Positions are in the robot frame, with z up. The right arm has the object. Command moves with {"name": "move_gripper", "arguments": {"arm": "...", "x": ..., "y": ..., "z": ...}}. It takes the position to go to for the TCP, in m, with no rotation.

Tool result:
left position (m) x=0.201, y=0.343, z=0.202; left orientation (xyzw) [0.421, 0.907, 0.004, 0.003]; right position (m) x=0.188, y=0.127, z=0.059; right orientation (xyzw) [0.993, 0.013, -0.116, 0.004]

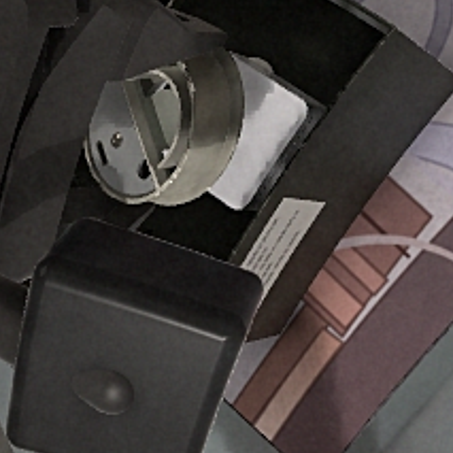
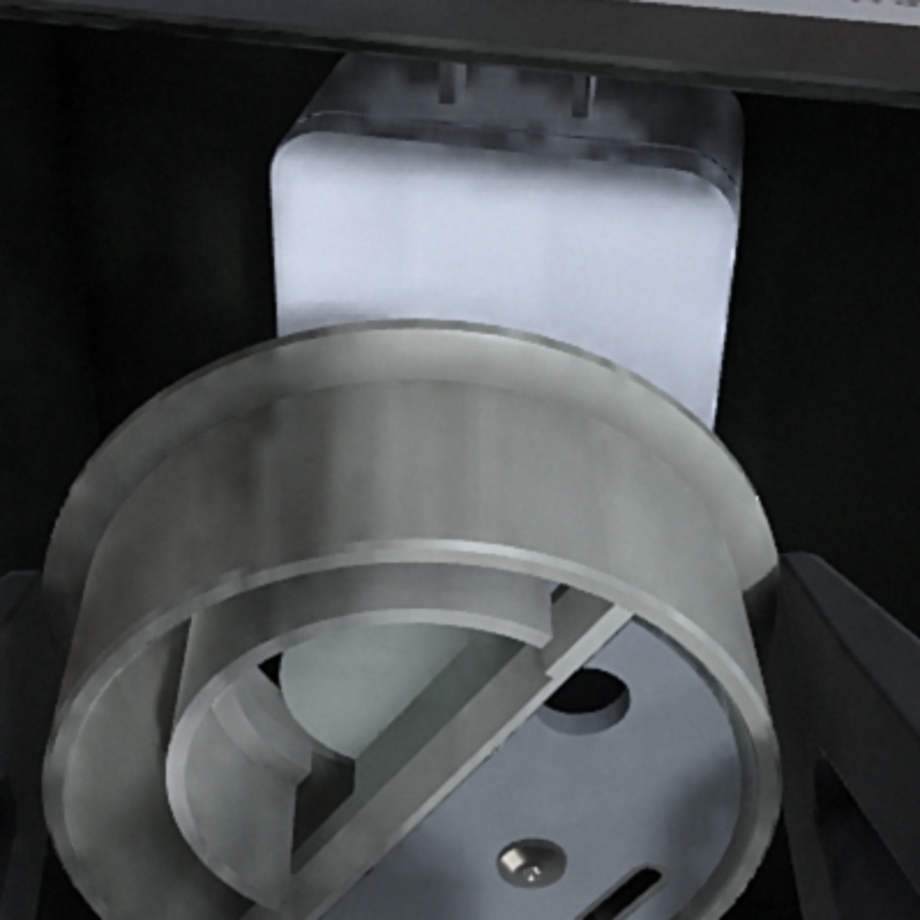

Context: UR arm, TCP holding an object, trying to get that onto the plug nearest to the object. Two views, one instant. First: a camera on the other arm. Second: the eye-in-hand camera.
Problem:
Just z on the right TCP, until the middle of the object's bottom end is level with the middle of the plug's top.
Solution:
{"name": "move_gripper", "arguments": {"arm": "right", "x": 0.188, "y": 0.127, "z": 0.026}}
